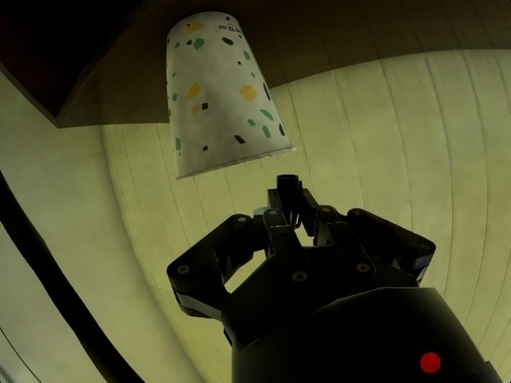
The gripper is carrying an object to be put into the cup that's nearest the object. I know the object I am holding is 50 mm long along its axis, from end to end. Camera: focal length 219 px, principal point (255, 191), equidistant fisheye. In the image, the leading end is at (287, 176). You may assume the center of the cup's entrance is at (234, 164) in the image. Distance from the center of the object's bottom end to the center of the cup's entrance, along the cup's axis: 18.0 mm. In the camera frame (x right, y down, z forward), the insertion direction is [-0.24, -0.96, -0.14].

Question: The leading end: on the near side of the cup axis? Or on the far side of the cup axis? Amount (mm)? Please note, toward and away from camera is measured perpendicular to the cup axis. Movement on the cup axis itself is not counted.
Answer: Hard to tell from this view: probably between 4.0 mm to the far side and 30.0 mm to the far side. I'd look again from closer, or from another side.
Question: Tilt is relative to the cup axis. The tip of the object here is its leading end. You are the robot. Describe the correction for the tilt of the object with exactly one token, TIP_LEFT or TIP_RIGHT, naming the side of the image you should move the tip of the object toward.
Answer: TIP_LEFT
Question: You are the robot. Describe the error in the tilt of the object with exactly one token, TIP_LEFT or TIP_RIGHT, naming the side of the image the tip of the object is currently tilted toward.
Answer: TIP_RIGHT
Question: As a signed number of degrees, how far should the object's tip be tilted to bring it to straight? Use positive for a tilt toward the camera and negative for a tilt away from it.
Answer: -6°
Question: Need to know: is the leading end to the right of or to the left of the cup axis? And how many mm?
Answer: Right, 35.9 mm
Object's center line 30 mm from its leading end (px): (287, 213)
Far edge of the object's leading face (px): (286, 174)
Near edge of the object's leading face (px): (289, 178)
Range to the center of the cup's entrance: 15.7 cm
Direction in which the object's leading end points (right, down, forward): [-0.04, -0.97, -0.25]
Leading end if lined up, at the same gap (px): (240, 188)
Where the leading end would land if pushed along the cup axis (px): (282, 153)
